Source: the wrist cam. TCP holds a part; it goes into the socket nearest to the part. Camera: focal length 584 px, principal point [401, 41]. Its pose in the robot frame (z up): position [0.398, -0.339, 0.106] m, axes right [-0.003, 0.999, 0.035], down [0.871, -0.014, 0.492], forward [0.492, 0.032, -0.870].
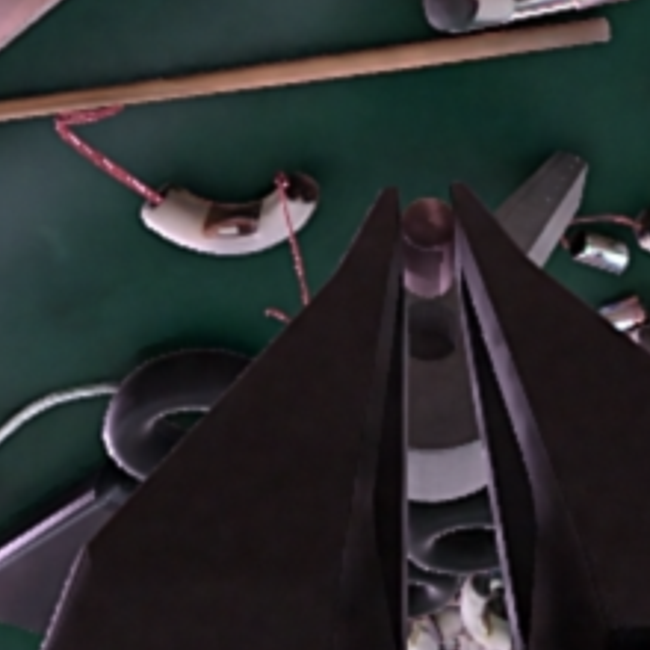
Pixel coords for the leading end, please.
[427, 272]
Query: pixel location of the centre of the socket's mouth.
[427, 329]
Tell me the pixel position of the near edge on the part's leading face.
[426, 298]
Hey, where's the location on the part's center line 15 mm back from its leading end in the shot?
[429, 231]
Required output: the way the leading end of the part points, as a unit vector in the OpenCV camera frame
[0.00, 0.77, 0.64]
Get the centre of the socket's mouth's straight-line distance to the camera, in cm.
15.4 cm
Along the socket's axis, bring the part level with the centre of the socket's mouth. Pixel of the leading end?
[424, 349]
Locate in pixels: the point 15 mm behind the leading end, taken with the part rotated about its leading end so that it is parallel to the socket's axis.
[429, 220]
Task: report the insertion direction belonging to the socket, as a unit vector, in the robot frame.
[1.00, 0.00, 0.00]
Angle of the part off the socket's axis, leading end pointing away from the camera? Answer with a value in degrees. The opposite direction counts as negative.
10
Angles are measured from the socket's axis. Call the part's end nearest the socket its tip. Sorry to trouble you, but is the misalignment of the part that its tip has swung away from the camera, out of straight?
Yes
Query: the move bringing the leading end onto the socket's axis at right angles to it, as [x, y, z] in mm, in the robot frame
[0.0, 1.2, -5.0]
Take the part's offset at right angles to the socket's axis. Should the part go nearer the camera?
No
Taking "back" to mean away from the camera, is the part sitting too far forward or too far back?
too far forward
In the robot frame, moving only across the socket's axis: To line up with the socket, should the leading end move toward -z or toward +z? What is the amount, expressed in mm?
-z, 5.0 mm
